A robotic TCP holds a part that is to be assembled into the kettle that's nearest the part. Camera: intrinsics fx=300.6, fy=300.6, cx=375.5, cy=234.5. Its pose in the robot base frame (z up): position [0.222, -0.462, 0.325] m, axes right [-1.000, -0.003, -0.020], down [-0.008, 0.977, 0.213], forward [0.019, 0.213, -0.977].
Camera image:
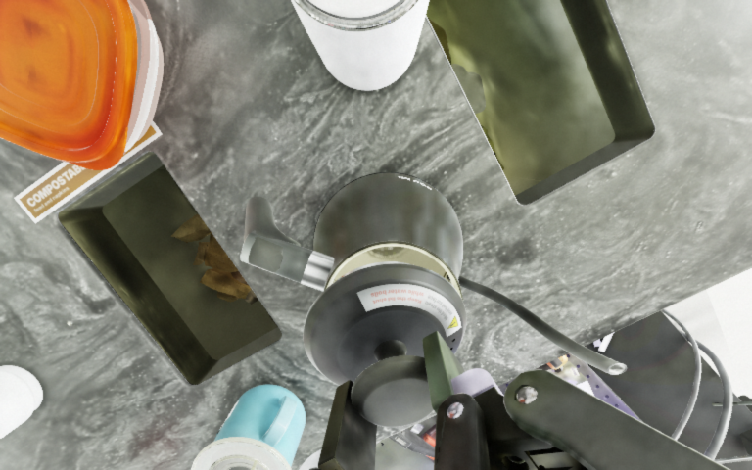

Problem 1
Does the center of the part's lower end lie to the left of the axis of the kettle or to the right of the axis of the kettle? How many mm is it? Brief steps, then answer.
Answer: Leading end at (383, 316), kettle at (392, 310)
Gap along the axis ≈ 14.1 mm
Pushed straight in, it lands at (383, 304)
Its miss has a component of 9.0 px to the left
Scale that way ≈ 1.76 px/mm
Offset = 9.0 / 1.76 = 5.1 mm
So: Left, 5.1 mm

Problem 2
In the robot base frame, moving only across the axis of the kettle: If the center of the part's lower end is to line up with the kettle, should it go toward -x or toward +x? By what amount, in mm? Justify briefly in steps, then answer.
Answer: Move to the right ≈ 5.1 mm, along [-1.00, -0.05, 0.00]
Move away from the viewer ≈ 3.7 mm, along [-0.05, 1.00, 0.00]
x: 5.1 × -1.0 + 3.7 × -0.05 = -5.3 mm
So: -x, 5.3 mm

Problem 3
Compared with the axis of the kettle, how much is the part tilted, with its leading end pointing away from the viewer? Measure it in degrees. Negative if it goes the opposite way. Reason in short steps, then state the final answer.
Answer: If it were straight, the part would be seen about 27° from end-on
It's seen about 44° from end-on
Its back end leans 44 - 27 = 17° away from the viewer, so its leading end points toward the viewer
So: -17

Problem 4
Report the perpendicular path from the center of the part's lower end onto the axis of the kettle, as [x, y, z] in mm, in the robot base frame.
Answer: [-5.3, 3.5, 0.0]

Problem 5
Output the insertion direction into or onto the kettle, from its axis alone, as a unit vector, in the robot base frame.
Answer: [0.00, 0.00, -1.00]

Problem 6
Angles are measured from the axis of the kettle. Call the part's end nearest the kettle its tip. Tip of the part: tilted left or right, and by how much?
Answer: Left by 8°

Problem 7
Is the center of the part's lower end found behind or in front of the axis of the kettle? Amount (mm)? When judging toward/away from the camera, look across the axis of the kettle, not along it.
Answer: In front, 3.7 mm

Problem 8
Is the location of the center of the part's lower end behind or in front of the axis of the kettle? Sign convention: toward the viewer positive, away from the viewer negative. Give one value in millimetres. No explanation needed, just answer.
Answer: 3.7

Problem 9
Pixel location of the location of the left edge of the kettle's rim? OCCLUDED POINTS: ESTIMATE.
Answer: (326, 312)

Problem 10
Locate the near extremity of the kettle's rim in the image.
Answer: (389, 246)

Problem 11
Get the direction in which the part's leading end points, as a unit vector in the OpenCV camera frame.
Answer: [-0.13, -0.46, 0.88]

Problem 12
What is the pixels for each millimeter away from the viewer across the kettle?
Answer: 1.6

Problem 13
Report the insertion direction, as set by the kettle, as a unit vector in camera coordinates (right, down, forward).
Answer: [0.02, -0.21, 0.98]

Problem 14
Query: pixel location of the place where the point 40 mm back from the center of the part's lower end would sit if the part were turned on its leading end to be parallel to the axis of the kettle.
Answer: (383, 365)
